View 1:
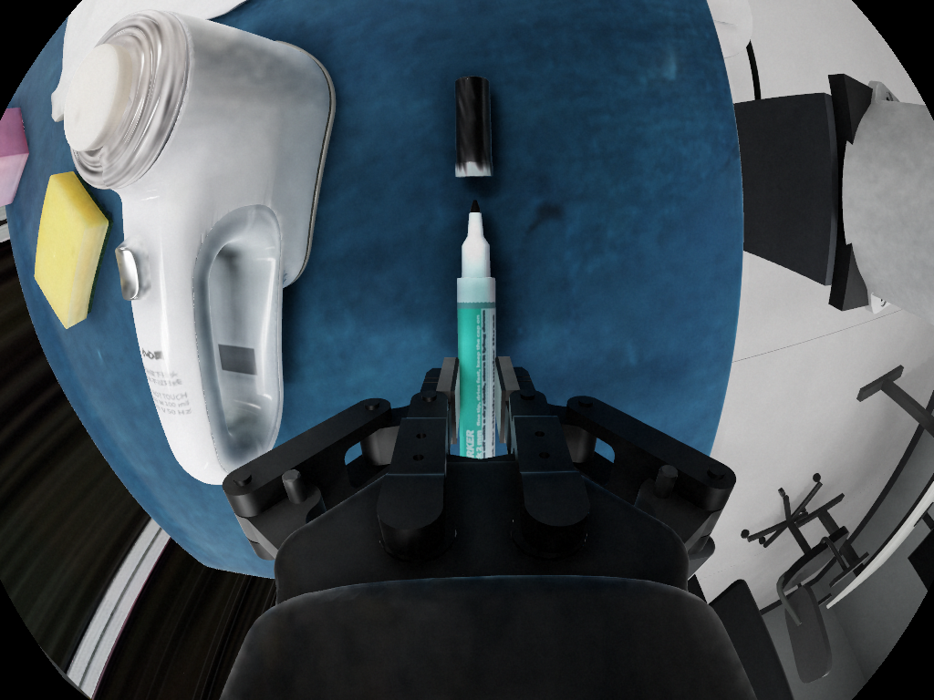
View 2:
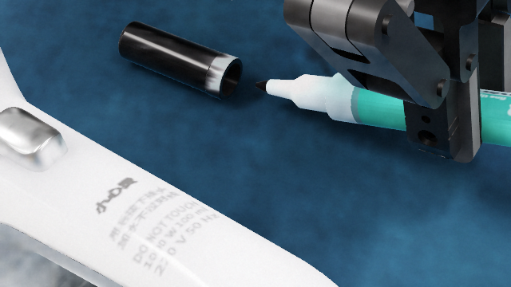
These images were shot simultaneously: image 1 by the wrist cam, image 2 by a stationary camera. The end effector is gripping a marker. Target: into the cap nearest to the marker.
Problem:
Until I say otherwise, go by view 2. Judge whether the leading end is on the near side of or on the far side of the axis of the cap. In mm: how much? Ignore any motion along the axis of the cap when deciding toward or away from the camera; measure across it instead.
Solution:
Near side, 1.6 mm

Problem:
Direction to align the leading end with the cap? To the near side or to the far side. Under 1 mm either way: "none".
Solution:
Far side

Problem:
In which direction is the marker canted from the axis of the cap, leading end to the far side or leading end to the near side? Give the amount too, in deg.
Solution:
Far side, 15 degrees

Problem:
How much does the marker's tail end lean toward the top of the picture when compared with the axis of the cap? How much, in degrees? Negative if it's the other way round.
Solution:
11

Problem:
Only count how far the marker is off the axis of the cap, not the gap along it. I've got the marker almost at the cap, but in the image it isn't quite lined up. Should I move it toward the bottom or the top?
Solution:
bottom

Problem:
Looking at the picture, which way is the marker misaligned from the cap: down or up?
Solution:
Up
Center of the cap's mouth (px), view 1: (474, 176)
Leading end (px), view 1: (475, 200)
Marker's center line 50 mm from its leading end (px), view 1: (476, 315)
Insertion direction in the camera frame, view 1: [-0.02, -0.89, -0.45]
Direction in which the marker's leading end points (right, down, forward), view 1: [-0.01, -0.99, -0.15]
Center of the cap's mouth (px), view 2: (231, 79)
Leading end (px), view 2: (256, 84)
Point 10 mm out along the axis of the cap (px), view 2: (255, 89)
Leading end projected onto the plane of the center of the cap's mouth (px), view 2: (231, 74)
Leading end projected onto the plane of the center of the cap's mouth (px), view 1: (474, 176)
